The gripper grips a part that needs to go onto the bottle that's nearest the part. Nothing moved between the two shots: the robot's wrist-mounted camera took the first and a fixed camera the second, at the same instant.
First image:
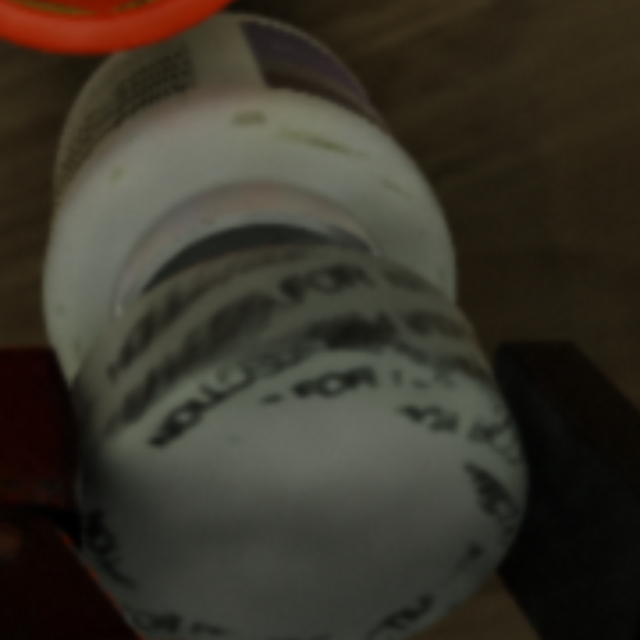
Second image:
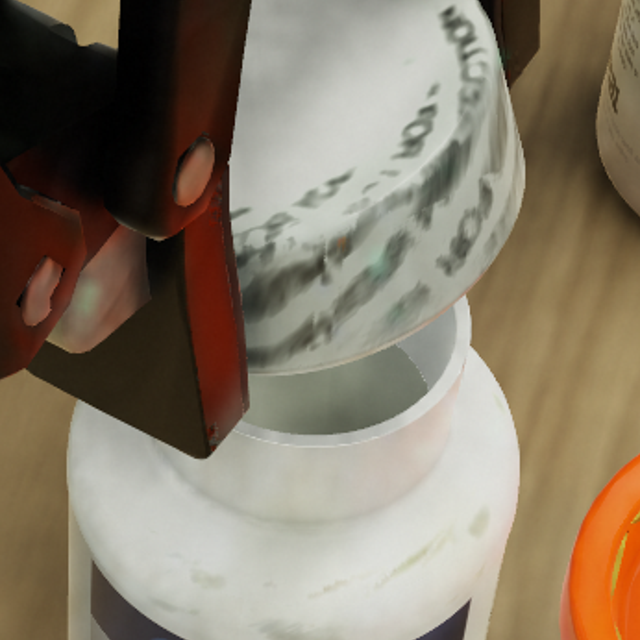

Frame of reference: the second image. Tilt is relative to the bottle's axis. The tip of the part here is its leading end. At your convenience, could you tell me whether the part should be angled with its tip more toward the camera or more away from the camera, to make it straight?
Away
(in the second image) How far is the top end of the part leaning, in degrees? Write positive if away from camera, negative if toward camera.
+4.6°
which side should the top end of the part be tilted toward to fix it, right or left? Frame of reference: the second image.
right
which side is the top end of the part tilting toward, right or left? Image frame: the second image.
left
